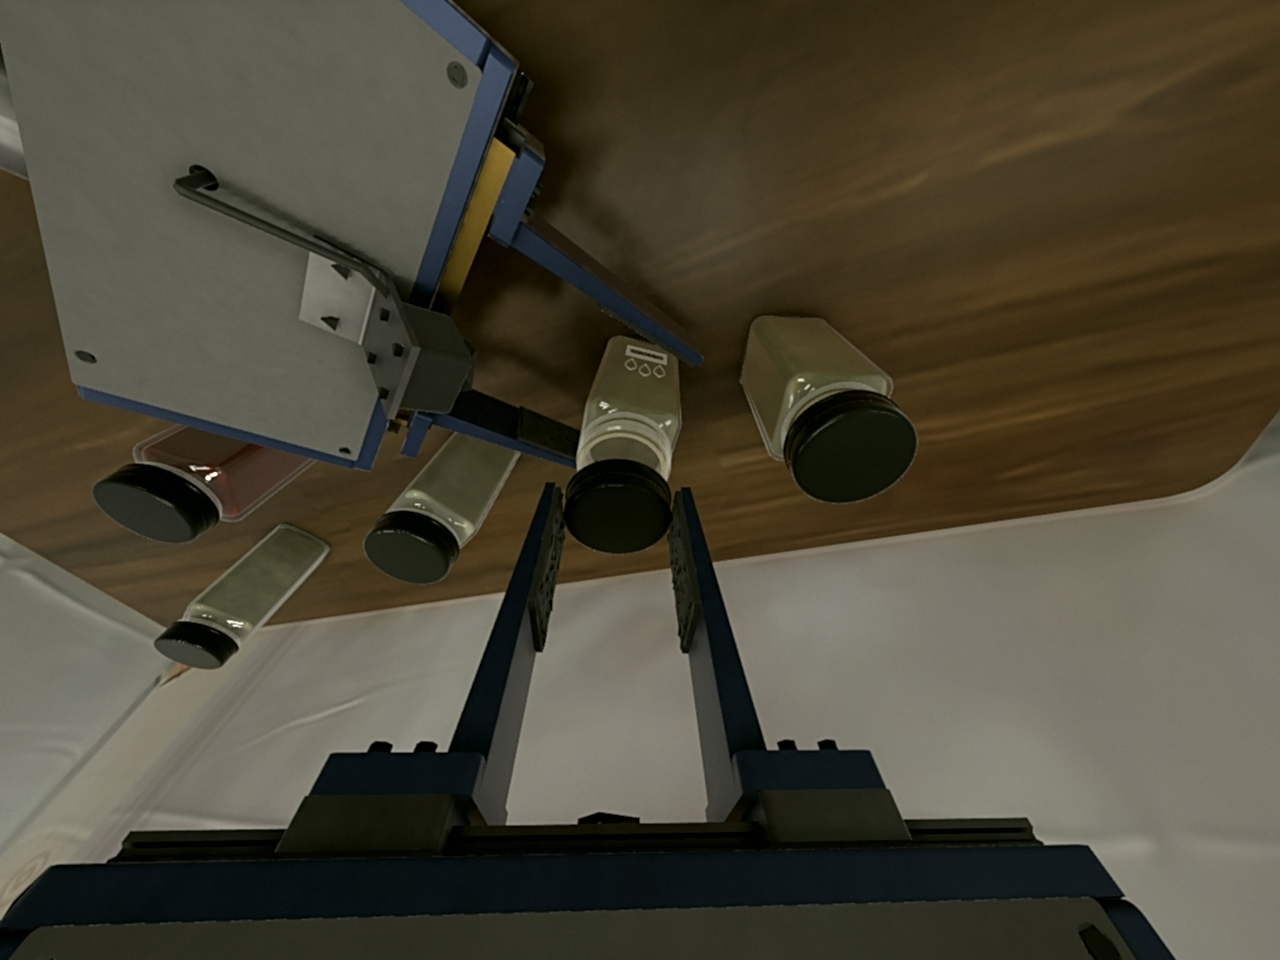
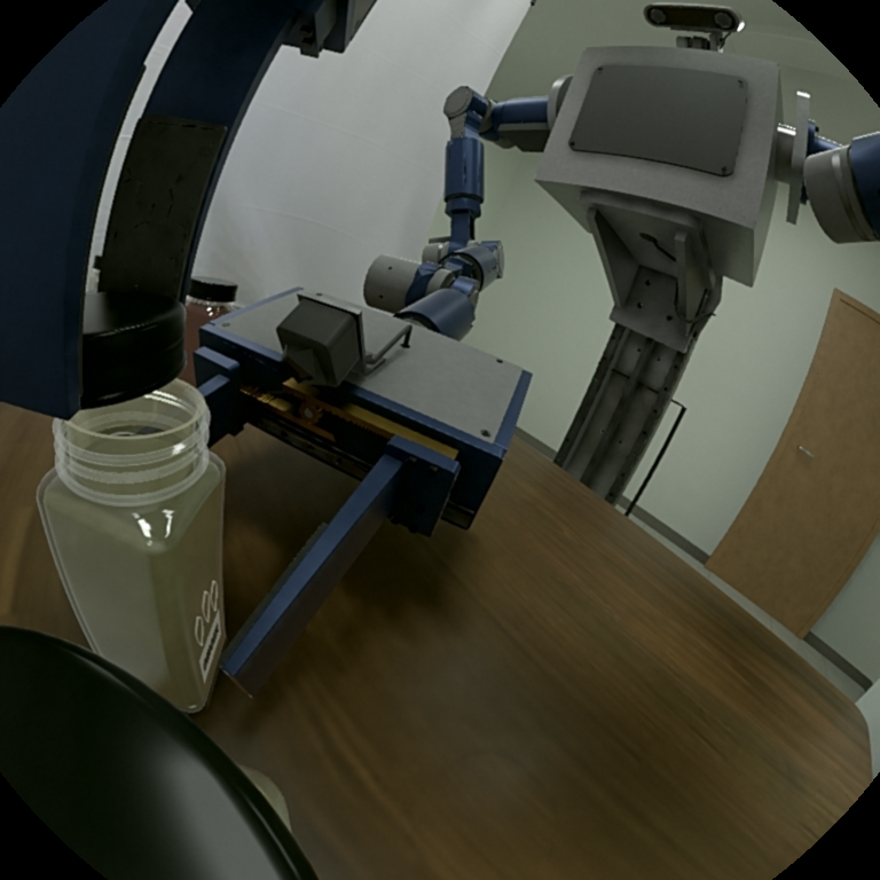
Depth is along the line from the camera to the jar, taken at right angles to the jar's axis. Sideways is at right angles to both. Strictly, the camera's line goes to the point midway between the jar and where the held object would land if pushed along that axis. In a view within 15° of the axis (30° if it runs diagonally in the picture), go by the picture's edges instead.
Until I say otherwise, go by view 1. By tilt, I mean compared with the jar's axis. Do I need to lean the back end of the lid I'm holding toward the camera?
Yes.
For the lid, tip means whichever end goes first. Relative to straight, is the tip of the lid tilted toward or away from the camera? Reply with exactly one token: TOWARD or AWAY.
TOWARD
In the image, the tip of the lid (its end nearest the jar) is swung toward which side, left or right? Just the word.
left
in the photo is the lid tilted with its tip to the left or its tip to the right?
left
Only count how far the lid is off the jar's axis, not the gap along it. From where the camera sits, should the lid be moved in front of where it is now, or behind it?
in front
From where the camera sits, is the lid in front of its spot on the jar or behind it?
behind
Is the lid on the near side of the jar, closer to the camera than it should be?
No
